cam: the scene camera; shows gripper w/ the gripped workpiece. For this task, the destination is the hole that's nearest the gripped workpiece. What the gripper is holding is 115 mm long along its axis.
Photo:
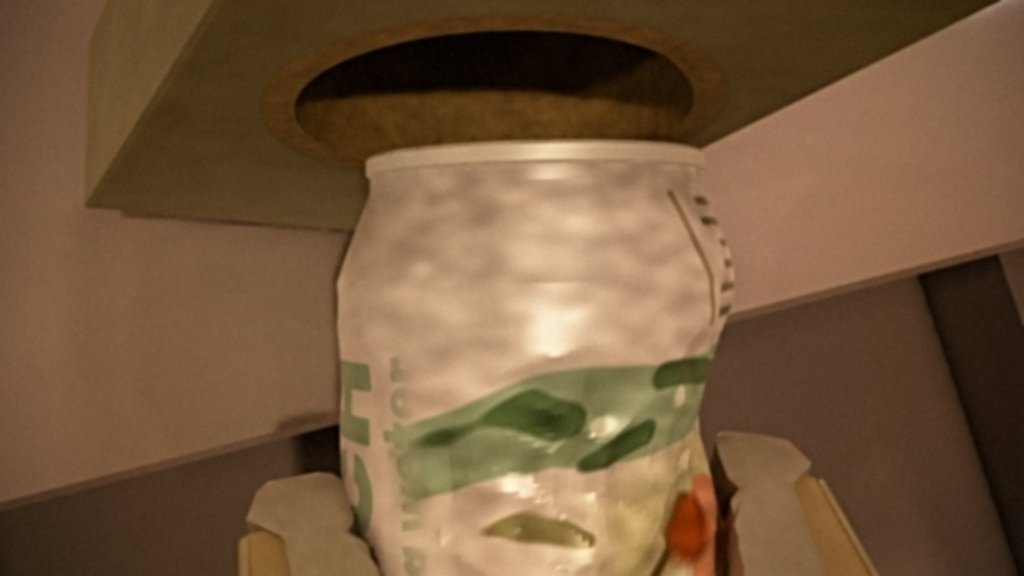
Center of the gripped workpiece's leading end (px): (534, 156)
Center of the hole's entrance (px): (497, 113)
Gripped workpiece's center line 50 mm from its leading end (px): (540, 461)
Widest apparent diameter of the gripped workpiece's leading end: 339 px
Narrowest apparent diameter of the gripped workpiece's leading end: 30 px
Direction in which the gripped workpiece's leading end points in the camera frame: [-0.02, -1.00, -0.02]
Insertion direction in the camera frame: [-0.05, -0.98, 0.20]
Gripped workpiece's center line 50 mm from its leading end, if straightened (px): (550, 465)
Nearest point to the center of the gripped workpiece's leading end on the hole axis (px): (499, 159)
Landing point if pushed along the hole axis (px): (532, 110)
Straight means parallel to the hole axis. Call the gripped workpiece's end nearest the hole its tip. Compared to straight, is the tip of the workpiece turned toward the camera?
Yes
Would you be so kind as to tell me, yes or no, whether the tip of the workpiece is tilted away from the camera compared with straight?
No
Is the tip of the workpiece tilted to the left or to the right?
The tip is tilted to the right.
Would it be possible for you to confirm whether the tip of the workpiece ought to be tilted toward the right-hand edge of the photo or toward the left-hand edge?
It ought to be tilted toward the left-hand edge.
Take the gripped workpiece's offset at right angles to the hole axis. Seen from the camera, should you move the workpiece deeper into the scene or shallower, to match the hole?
Deeper
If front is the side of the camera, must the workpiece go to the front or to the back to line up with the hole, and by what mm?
To the back, 0.7 mm.
